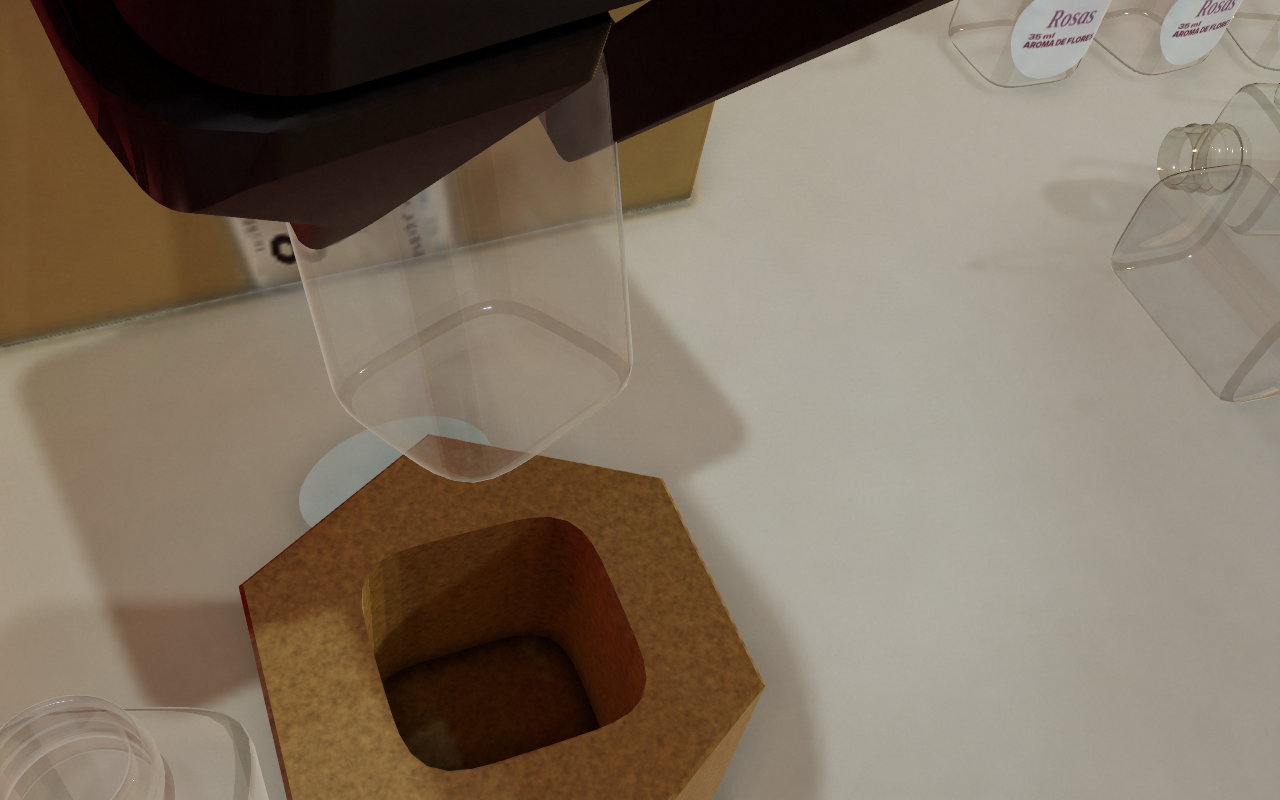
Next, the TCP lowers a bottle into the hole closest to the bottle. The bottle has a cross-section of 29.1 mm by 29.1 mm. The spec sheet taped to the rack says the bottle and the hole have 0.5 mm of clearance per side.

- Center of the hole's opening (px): [503, 633]
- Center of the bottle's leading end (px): [486, 394]
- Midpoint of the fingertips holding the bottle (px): [426, 147]
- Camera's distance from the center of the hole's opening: 14.6 cm
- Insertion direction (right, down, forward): [-0.13, 0.64, 0.76]
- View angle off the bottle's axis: 52 degrees
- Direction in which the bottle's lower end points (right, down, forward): [0.06, 0.78, 0.63]
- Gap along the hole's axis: 19.1 mm
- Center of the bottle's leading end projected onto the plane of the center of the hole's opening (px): [481, 488]
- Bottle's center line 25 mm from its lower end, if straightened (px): [495, 237]
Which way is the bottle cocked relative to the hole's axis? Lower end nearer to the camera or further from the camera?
Nearer
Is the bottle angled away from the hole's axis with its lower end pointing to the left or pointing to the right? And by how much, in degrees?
Right, 11 degrees
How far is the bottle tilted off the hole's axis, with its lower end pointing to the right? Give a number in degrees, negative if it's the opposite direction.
11
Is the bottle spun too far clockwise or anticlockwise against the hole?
anticlockwise
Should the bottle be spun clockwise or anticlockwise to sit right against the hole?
clockwise
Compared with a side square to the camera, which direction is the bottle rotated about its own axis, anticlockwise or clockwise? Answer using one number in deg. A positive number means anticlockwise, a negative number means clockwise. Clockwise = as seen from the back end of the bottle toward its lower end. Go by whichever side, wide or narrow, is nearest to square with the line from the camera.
34
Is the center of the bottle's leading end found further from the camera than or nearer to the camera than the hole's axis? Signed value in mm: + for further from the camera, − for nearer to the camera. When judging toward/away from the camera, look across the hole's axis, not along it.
21.0
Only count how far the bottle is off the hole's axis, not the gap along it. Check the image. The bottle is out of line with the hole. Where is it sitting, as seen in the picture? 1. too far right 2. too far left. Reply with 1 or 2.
2
